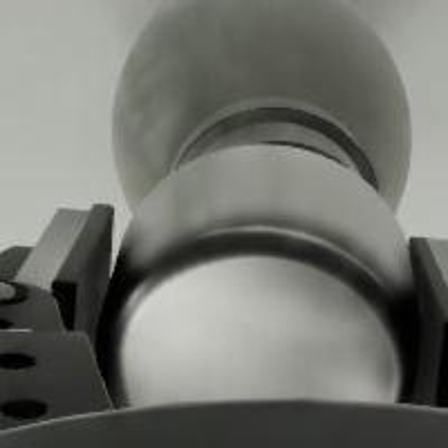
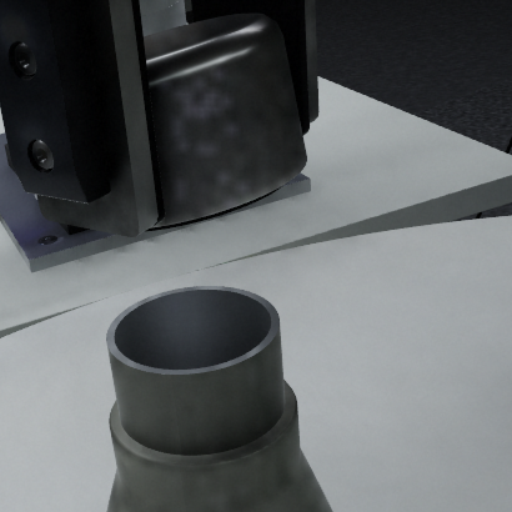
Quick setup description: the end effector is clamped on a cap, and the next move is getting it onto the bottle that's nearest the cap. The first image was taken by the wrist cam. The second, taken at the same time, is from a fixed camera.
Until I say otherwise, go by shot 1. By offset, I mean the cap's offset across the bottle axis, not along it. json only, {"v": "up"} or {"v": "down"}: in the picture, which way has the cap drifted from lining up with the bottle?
{"v": "up"}

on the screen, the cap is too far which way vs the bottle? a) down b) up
b

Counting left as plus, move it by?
-2.4 mm

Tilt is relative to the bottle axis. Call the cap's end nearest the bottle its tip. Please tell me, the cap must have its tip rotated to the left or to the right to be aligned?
To the left.

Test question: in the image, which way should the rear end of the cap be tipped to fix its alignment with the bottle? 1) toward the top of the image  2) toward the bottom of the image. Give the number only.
1
